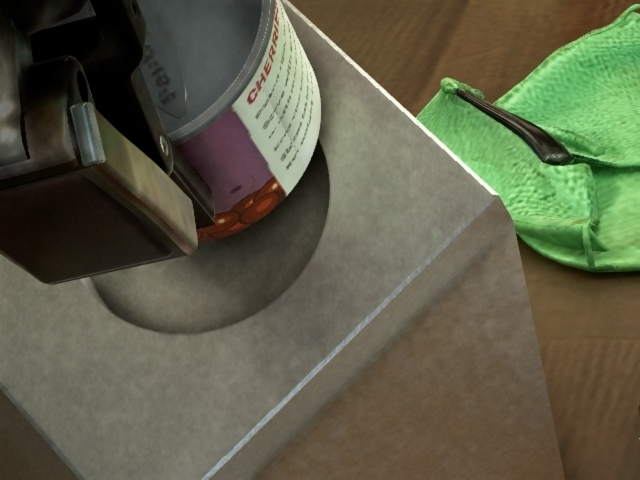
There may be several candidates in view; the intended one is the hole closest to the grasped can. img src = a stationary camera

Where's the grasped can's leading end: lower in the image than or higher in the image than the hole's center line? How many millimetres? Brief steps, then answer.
Leading end at (196, 123), hole at (194, 201)
Gap along the axis ≈ 2.9 mm
Pushed straight in, it lands at (200, 128)
Its miss has a component of 72.7 px toward the top of the picture
Scale that way ≈ 3.97 px/mm
Offset = 72.7 / 3.97 = 18.3 mm
So: 18.3 mm higher
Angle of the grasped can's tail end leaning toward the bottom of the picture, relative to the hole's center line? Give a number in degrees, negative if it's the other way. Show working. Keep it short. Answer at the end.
Leading end at (196, 123)
30 mm back along its center line: (153, 69)
If it were straight, that would be at (152, 72)
The difference has a component of 3.1 px toward the top of the picture
At about 4.13 px/mm, that's 3.1 / 4.13 = 0.8 mm
Its tail end leans asin(0.8 / 30) = 2° that way, so its leading end points toward the bottom of the picture
So: -2
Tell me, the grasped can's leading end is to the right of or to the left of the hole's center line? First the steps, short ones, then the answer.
Leading end at (196, 123), hole at (194, 201)
Gap along the axis ≈ 2.9 mm
Pushed straight in, it lands at (200, 128)
Its miss has a component of 4.2 px to the right
Scale that way ≈ 4.07 px/mm
Offset = 4.2 / 4.07 = 1.0 mm
So: right
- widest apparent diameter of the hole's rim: 277 px
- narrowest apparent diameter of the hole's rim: 246 px
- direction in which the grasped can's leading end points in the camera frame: [0.26, 0.35, 0.90]
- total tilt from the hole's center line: 1°
